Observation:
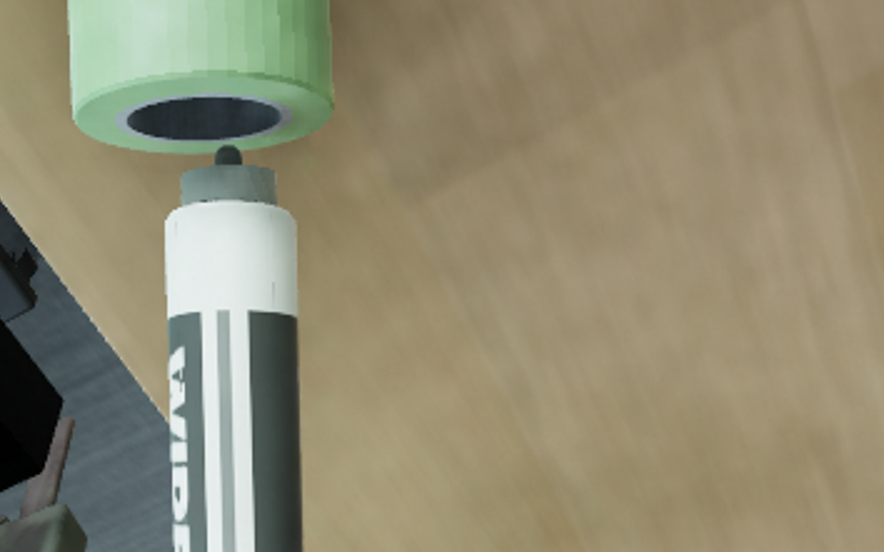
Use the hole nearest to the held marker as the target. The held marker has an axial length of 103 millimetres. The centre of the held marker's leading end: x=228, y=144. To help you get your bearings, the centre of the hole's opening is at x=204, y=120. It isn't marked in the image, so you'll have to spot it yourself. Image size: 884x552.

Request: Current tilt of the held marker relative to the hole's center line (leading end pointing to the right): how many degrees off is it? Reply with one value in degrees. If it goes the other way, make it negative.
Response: 1

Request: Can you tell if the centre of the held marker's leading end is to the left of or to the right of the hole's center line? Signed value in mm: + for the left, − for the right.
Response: -3

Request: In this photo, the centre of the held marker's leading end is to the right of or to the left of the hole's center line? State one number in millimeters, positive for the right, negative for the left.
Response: 3

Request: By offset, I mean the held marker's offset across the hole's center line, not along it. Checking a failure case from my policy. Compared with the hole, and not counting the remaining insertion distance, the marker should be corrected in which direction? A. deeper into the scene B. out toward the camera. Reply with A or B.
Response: B

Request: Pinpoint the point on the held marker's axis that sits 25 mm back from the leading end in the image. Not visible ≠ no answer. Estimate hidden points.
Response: x=232, y=327

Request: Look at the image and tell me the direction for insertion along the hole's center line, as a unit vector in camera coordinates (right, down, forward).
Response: [-0.04, -1.00, 0.02]

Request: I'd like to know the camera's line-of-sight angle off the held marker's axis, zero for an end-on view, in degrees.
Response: 75

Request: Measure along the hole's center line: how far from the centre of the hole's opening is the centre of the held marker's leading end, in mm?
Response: 2 mm

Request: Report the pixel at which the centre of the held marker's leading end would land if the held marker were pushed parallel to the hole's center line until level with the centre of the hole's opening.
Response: x=227, y=128
